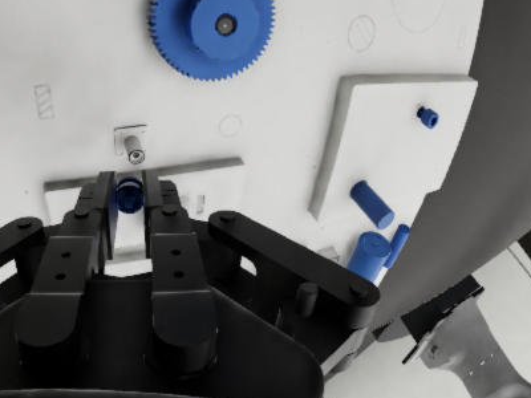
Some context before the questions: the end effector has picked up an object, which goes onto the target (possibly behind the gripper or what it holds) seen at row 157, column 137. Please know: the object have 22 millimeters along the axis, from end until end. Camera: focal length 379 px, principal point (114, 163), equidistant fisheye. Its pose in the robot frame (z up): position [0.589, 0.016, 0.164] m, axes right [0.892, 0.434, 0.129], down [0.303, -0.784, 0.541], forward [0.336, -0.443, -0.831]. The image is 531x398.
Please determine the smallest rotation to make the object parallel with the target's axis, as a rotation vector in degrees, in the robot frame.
[16, 20, 0]
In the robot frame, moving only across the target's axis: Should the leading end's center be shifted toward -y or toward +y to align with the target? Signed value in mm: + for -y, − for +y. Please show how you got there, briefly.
Move to the right ≈ 7.7 mm, along [0.75, 0.66, 0.00]
Move away from the viewer ≈ -2.3 mm, along [0.66, -0.75, 0.00]
y: 7.7 × 0.66 + -2.3 × -0.75 = 6.8 mm
Final answer: -6.8
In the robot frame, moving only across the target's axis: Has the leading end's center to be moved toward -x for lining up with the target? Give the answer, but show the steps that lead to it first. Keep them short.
Move to the right ≈ 7.7 mm, along [0.75, 0.66, 0.00]
Move away from the viewer ≈ -2.3 mm, along [0.66, -0.75, 0.00]
x: 7.7 × 0.75 + -2.3 × 0.66 = 4.3 mm
Final answer: No
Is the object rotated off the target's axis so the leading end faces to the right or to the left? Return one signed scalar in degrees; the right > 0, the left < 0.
5
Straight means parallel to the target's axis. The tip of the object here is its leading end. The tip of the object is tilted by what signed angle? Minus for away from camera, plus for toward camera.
-25°
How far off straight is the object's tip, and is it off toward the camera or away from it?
25°, away from the camera
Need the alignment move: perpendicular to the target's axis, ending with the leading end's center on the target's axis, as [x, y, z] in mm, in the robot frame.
[4.2, 6.8, 0.0]
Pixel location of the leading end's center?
(130, 191)
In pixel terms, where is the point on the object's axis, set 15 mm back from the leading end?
(129, 200)
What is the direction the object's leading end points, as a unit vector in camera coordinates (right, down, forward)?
[0.07, -0.18, 0.98]
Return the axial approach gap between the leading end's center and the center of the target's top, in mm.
21.1
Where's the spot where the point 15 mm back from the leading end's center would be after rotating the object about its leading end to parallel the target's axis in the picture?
(136, 212)
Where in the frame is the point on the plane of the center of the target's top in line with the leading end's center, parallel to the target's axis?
(123, 165)
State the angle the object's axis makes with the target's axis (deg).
25
